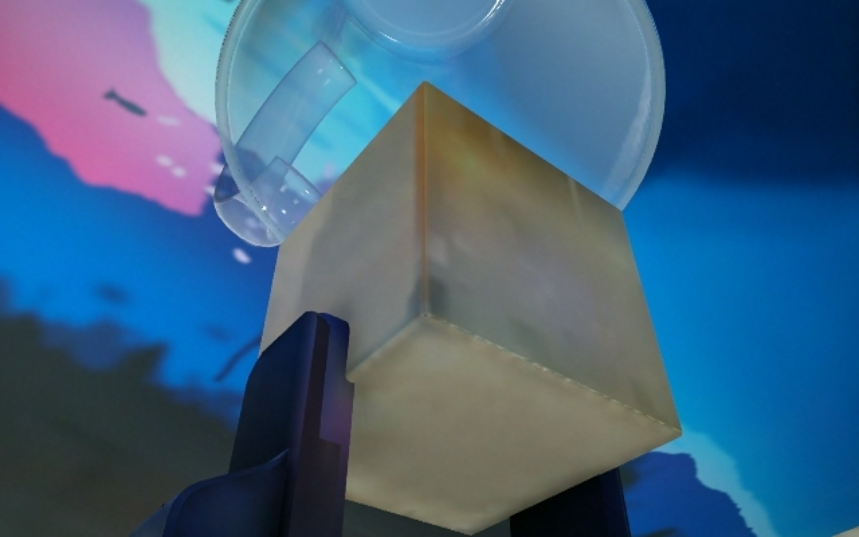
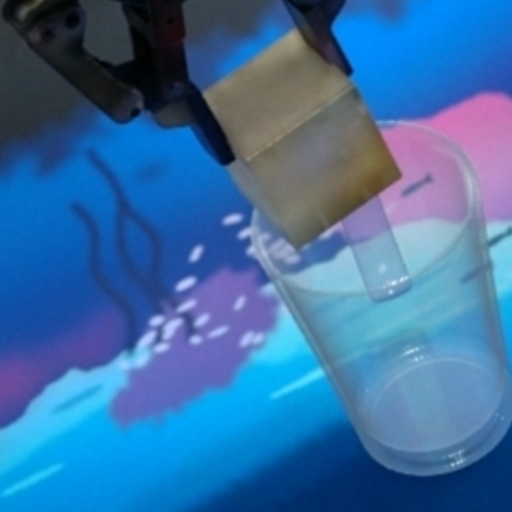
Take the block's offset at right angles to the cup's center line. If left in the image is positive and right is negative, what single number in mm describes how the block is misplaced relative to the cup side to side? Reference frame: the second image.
+13 mm

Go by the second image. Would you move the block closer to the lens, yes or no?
Yes

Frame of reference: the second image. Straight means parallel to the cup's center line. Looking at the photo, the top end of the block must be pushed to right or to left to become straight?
right

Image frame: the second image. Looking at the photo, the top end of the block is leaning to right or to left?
left

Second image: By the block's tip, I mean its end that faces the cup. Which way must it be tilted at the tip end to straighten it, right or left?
left

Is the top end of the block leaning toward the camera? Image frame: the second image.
No
